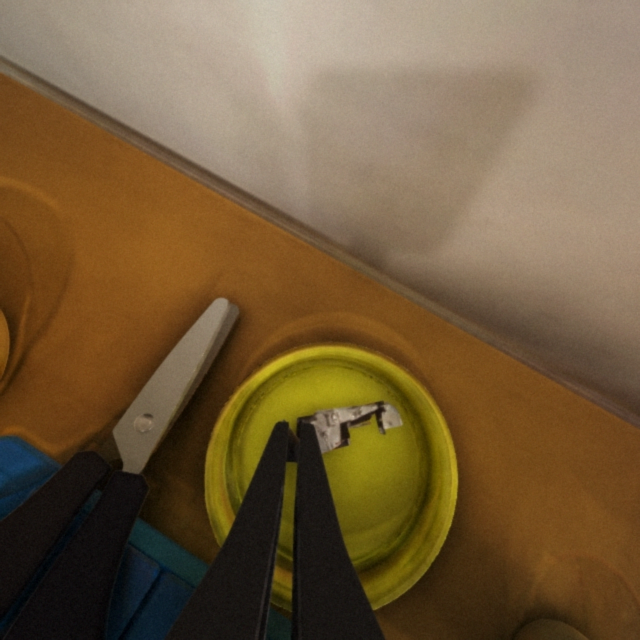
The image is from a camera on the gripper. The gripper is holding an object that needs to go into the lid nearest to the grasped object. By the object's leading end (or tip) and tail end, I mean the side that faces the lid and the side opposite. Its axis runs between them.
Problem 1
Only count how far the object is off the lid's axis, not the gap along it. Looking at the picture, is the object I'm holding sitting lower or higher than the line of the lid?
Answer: higher
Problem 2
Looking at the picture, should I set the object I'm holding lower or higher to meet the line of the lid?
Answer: lower
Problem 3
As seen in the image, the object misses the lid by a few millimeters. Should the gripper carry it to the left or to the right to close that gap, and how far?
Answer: To the right, 13.4 mm
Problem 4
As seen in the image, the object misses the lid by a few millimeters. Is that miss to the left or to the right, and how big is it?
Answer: To the left, 13.4 mm
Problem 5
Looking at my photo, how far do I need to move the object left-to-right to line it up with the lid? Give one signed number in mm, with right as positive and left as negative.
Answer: +13.4 mm
